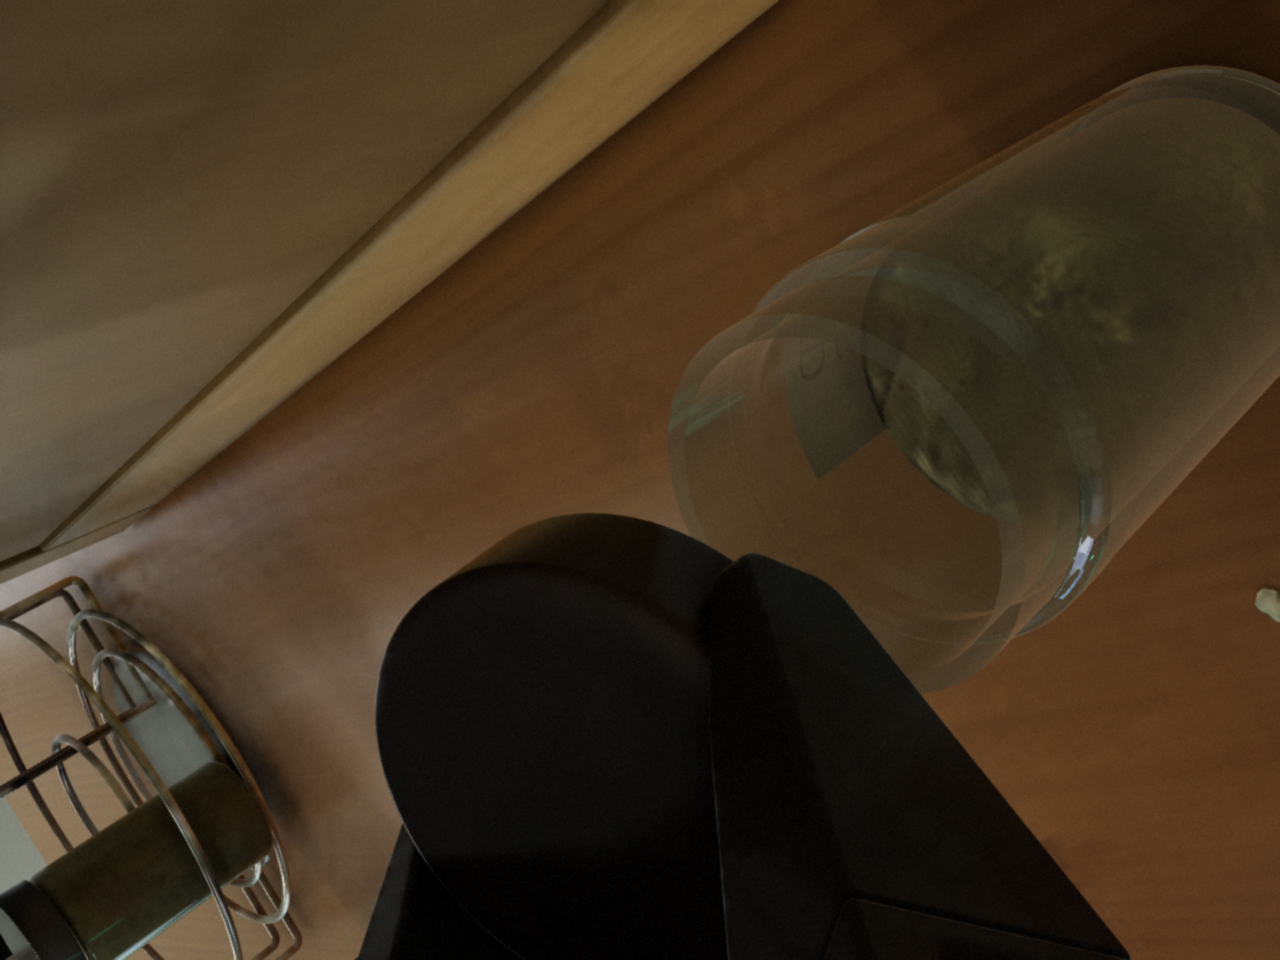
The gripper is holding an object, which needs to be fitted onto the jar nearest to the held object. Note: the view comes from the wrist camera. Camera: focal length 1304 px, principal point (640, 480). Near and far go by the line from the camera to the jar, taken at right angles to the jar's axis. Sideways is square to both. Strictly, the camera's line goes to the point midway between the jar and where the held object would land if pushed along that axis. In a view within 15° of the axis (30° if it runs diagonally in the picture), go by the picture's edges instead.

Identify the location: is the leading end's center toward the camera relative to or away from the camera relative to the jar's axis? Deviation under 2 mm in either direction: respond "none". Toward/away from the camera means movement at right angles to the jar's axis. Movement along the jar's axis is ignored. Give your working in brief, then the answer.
Leading end at (638, 729), jar at (829, 512)
Gap along the axis ≈ 16.8 mm
Pushed straight on, it lands at (746, 639)
Its miss has a component of 144.0 px away from the camera
Scale that way ≈ 6.89 px/mm
Offset = 144.0 / 6.89 = 20.9 mm
Final answer: away
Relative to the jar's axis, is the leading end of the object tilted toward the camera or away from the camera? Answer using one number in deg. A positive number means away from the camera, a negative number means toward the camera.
15
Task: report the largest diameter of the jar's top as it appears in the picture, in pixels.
427 px
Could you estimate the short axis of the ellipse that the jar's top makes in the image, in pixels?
300 px
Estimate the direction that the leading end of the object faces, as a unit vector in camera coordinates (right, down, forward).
[0.46, -0.35, 0.82]
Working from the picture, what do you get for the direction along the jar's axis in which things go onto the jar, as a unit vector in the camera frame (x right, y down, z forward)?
[0.65, -0.43, 0.62]
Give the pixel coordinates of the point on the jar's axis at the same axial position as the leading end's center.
(713, 603)
